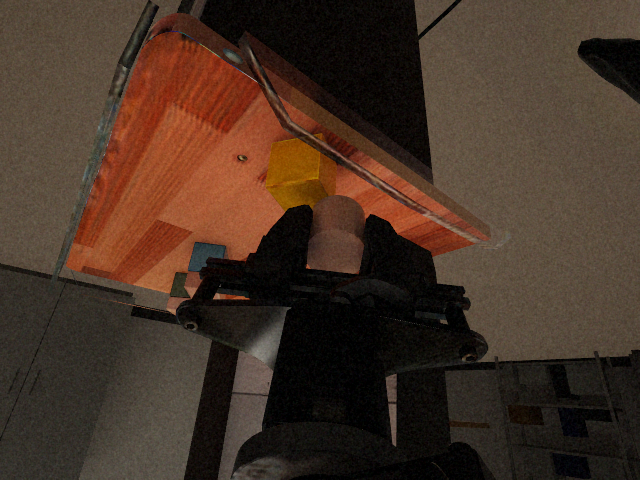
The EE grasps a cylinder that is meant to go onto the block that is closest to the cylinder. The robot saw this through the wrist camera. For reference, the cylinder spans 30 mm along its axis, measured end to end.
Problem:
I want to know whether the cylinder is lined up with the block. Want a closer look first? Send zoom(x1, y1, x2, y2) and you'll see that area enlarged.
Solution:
zoom(220, 100, 490, 370)
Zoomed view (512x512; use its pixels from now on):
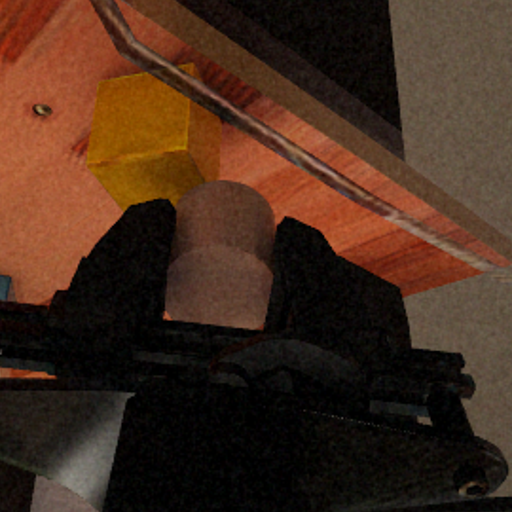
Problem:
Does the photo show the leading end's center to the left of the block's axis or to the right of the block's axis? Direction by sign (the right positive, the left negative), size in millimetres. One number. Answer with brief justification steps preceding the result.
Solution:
Leading end at [222, 225], block at [153, 186]
Gap along the axis ≈ 8.8 mm
Pushed straight on, it lands at [224, 198]
Its miss has a component of 71.1 px to the right
Scale that way ≈ 3.57 px/mm
Offset = 71.1 / 3.57 = 19.9 mm
Final answer: 19.9
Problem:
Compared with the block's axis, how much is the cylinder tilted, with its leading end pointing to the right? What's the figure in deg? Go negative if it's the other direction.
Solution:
2
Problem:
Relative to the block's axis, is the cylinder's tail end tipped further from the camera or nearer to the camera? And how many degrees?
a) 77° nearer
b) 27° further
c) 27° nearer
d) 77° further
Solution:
c
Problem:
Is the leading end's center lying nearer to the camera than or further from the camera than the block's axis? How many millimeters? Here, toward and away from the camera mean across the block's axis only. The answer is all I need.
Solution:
2.9 mm further
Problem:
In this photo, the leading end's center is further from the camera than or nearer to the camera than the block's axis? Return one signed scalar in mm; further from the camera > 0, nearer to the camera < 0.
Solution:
2.9
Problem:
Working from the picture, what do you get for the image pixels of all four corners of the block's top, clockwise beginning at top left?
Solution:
[83, 165], [187, 150], [218, 206], [126, 217]
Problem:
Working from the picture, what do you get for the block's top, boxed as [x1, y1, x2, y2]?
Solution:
[83, 150, 218, 217]
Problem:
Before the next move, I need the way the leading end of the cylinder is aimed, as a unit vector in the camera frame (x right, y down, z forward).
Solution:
[0.08, -0.60, 0.80]
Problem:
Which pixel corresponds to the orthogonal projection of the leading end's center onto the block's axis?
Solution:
[150, 214]
